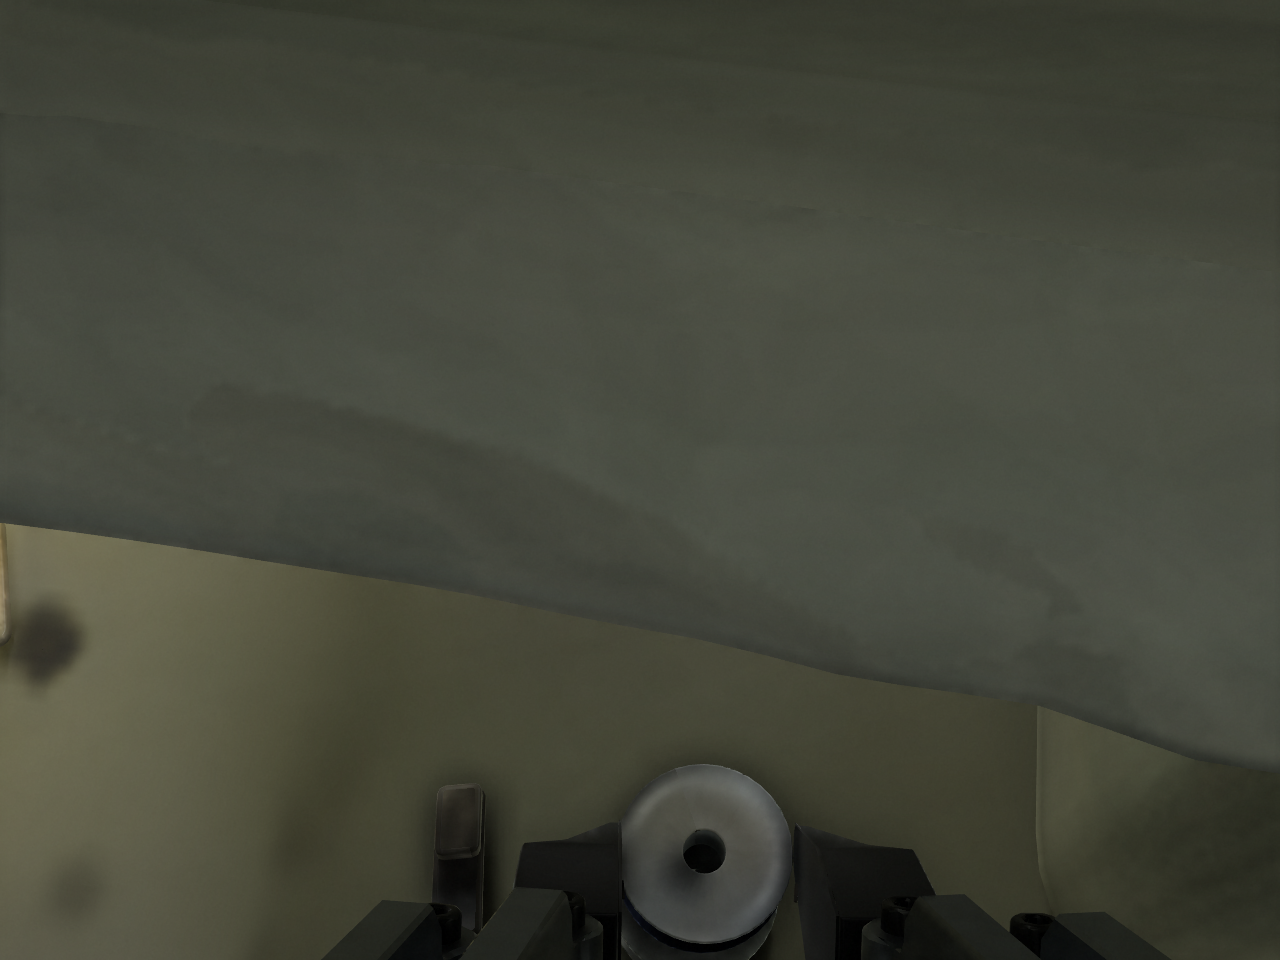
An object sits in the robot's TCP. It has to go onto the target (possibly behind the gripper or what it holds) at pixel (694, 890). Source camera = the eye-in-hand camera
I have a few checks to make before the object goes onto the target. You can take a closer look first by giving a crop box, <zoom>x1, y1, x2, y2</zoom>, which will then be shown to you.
<zoom>500, 590, 870, 960</zoom>
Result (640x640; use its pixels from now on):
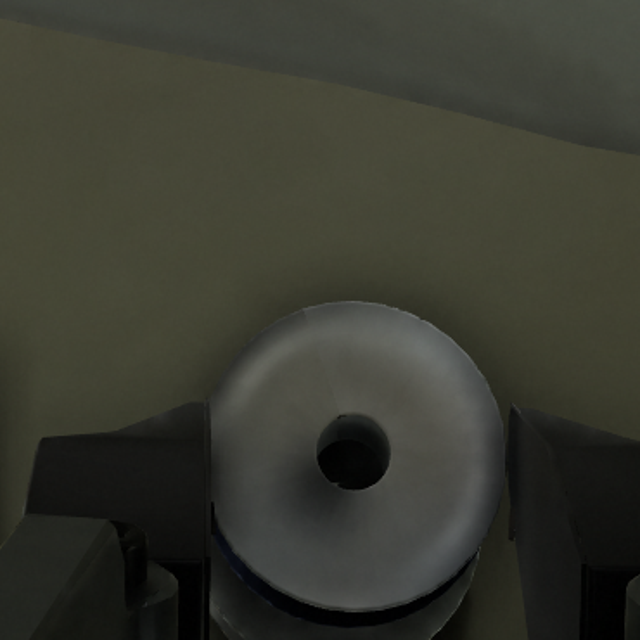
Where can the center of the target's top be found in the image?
(335, 519)
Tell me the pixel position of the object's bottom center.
(347, 476)
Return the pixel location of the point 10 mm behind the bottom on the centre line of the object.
(353, 453)
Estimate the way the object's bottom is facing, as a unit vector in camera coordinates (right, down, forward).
[-0.01, 0.42, 0.91]
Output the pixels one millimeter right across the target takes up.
11.5
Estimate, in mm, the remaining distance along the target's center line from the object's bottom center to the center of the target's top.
Hard to tell from nearly end-on: probably 0 to 12 mm. A side view would settle it.
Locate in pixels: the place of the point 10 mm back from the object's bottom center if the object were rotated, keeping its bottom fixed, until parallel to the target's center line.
(356, 457)
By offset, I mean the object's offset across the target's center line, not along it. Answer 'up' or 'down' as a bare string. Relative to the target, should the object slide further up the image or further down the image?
down
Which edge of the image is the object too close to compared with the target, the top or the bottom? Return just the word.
top
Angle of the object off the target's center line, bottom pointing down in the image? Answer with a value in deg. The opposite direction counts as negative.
+2
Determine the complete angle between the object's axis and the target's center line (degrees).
2 degrees
